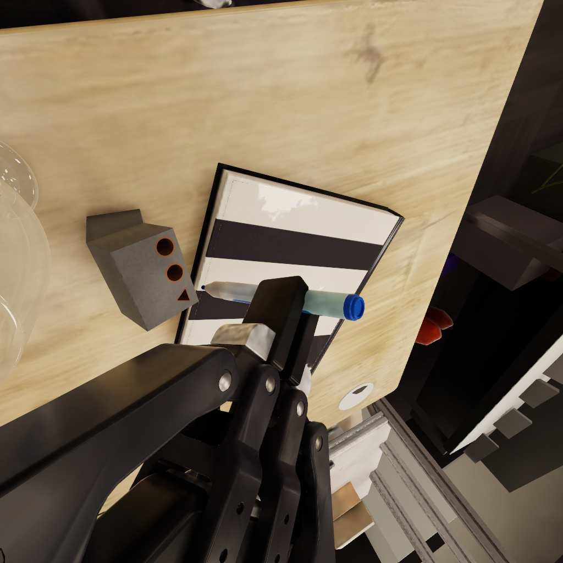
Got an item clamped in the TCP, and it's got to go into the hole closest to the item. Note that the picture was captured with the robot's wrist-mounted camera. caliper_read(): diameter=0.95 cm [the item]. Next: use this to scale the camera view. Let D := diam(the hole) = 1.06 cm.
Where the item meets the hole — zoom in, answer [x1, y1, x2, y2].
[150, 230, 270, 350]
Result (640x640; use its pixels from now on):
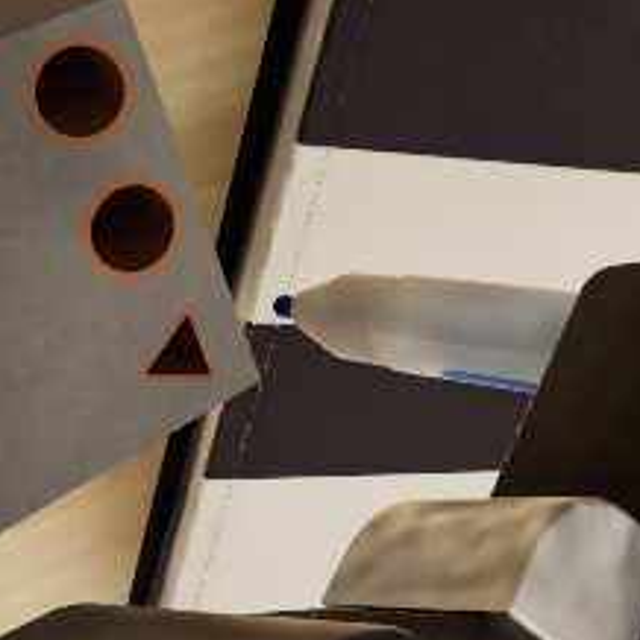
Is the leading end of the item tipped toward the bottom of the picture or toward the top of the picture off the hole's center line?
Down
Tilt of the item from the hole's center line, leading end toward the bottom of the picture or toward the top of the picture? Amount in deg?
Down, 8°
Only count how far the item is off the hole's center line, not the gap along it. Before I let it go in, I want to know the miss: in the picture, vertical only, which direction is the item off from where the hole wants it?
Down
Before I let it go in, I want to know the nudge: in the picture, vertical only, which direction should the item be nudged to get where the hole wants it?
Up
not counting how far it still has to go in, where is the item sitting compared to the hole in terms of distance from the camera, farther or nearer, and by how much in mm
farther, 1 mm
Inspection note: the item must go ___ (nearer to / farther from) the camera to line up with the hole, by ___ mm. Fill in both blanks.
Nearer to, 1 mm
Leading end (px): (278, 305)
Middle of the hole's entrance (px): (133, 228)
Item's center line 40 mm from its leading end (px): (531, 339)
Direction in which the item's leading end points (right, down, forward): [-0.75, -0.06, 0.66]
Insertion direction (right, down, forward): [-0.73, -0.20, 0.65]
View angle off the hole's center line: 30°
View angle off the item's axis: 34°
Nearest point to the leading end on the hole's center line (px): (281, 282)
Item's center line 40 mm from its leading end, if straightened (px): (525, 400)
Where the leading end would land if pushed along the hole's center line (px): (131, 249)
